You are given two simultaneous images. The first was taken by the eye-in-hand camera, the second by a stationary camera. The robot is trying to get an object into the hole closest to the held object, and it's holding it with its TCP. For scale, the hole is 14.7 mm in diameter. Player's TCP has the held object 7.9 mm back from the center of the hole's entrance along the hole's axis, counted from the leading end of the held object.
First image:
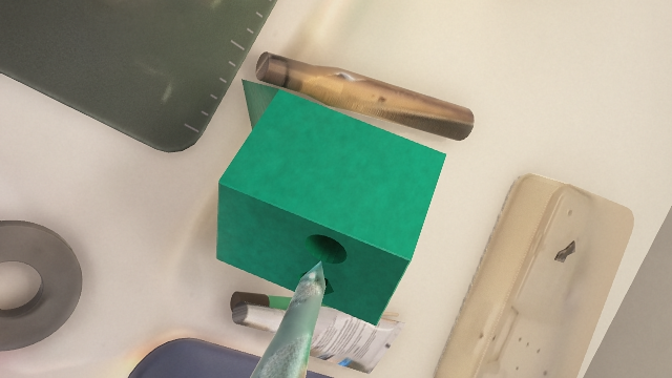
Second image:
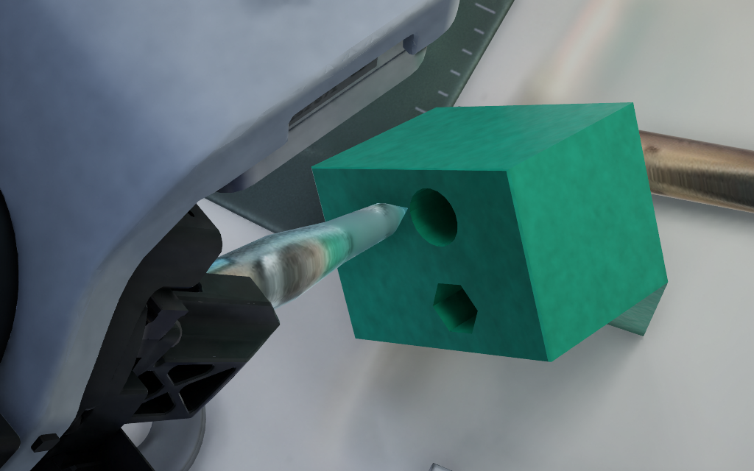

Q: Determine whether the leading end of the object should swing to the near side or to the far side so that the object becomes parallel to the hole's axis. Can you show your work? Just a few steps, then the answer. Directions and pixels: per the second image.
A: If it were straight, the object would be seen about 48° from end-on
It's seen about 43° from end-on
Its rear end leans 48 - 43 = 5° to the near side, so its leading end points to the far side
=> Near side

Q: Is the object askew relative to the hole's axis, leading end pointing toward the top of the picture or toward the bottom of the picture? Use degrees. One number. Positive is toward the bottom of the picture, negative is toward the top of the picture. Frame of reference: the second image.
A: 2

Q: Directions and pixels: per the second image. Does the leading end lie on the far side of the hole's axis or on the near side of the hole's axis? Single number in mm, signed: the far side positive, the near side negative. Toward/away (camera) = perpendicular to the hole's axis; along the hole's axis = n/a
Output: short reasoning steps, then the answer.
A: The second image: leading end at [408, 208], hole at [433, 217]
The first image: leading end at [321, 260], hole at [325, 249]
Let g be the gap along the axis, d the offset away from the second image's camera, and s the offset downward in the second image
s ≈ -4.8 mm
In the second image it looks 4.1 mm out along the axis: 0.74 g + 0.68 d + 0.01 s = 4.1
In the first image it looks 0.2 mm across the axis (right is positive): -0.9 d + 0.43 s = 0.2
Solving: g = 7.9 mm, d = -2.5 mm
=> -2.5

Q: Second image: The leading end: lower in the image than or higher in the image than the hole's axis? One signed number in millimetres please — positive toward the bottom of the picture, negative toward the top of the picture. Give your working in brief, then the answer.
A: Leading end at [408, 208], hole at [433, 217]
Gap along the axis ≈ 7.9 mm
Pushed straight in, it lands at [430, 196]
Its miss has a component of 20.2 px toward the top of the picture
Scale that way ≈ 4.23 px/mm
Offset = 20.2 / 4.23 = 4.8 mm
=> -4.8
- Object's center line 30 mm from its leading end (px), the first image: [291, 343]
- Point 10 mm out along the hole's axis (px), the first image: [314, 273]
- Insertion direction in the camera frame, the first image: [0.34, -0.70, 0.62]
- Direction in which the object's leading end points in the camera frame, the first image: [0.26, -0.69, 0.68]
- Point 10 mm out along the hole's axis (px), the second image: [405, 232]
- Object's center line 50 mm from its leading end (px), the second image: [261, 276]
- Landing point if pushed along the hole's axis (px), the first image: [329, 241]
